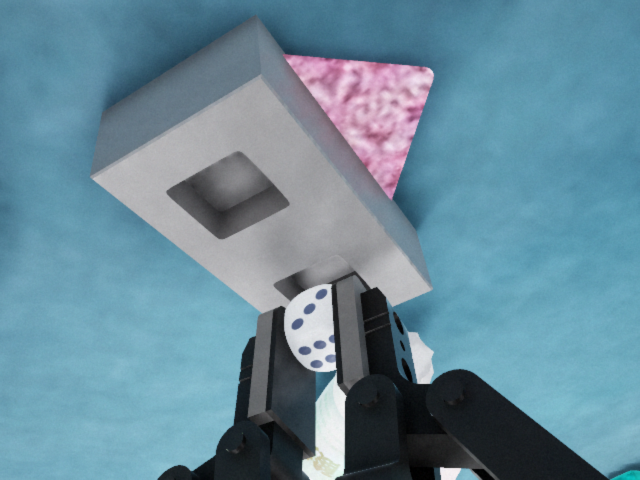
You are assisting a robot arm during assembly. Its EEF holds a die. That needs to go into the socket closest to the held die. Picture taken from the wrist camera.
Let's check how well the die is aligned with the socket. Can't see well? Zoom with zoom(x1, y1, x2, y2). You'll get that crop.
zoom(230, 210, 400, 380)
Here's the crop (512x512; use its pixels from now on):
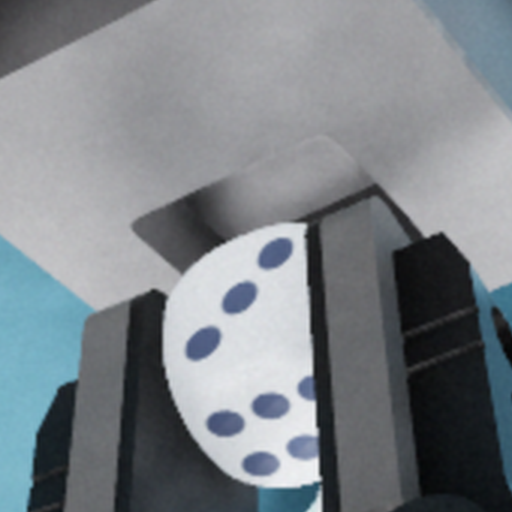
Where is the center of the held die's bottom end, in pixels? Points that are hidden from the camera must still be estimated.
(281, 288)
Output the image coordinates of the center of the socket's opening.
(282, 234)
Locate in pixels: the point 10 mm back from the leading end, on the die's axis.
(286, 362)
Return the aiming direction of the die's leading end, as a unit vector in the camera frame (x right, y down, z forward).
[-0.04, -0.62, 0.79]
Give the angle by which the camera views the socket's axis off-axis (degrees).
53
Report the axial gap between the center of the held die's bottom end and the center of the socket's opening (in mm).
9
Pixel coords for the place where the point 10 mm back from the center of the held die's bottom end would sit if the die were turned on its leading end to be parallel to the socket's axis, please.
(293, 374)
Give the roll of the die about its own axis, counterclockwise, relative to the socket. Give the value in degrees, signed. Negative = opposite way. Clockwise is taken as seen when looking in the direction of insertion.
-2
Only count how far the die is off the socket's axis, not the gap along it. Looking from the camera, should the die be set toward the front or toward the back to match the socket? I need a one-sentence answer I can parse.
It should be set toward the back.
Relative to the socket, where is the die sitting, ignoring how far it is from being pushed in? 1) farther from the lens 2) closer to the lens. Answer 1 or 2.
2
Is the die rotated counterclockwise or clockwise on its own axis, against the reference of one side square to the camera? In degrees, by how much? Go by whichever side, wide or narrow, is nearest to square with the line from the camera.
26° counterclockwise
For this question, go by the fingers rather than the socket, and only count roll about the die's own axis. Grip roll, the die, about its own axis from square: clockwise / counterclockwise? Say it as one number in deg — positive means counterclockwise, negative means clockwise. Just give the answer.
1
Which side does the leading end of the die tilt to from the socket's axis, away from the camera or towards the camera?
Away
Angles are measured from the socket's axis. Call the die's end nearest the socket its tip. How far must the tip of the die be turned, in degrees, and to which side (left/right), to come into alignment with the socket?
3 degrees, left
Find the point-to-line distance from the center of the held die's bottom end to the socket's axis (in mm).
3
